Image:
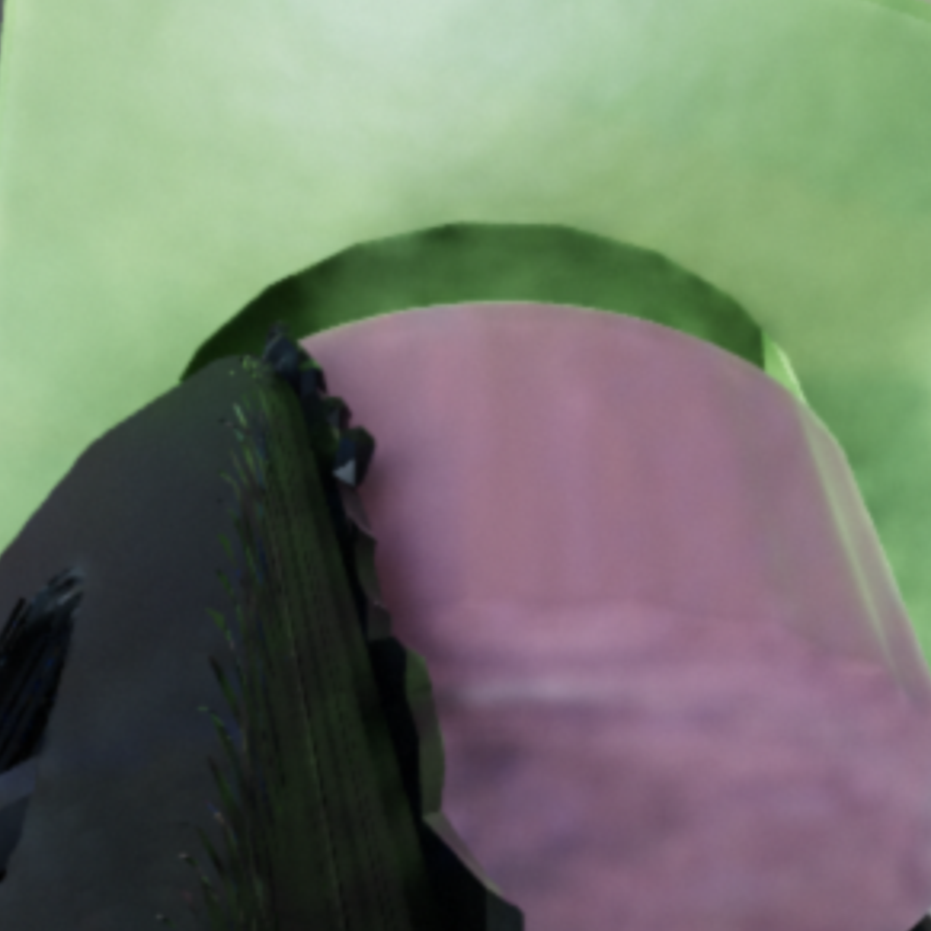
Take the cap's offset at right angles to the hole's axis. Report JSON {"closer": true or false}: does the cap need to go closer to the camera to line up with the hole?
{"closer": false}
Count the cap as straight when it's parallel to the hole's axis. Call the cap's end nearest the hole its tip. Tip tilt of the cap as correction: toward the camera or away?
As correction, the tip should be tilted 9° away from the camera.
